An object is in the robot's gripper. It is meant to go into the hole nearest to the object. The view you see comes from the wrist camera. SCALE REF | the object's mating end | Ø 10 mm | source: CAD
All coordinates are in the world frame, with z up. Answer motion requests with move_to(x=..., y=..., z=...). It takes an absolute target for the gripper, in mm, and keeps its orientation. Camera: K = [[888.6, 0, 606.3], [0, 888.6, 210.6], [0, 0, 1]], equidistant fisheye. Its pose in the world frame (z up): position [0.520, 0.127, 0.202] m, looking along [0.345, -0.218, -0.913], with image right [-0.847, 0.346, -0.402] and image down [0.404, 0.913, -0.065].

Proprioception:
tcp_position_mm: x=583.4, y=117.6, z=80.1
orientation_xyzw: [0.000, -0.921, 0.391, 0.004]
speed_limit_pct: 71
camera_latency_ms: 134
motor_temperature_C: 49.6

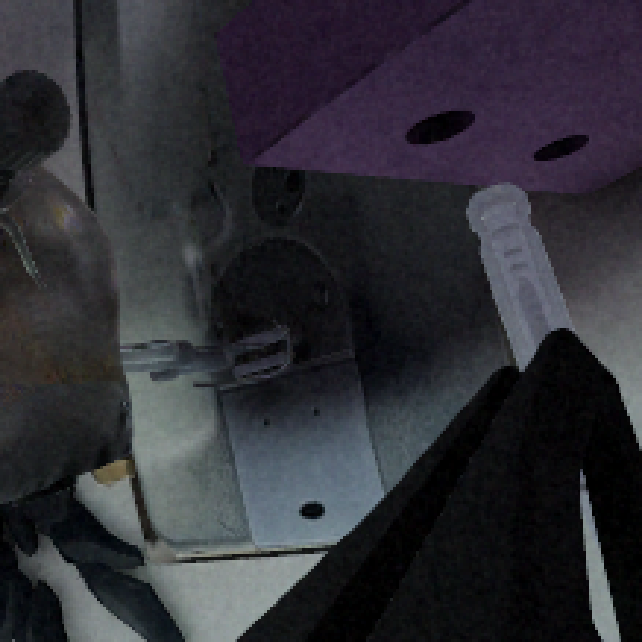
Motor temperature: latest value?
49.6 C
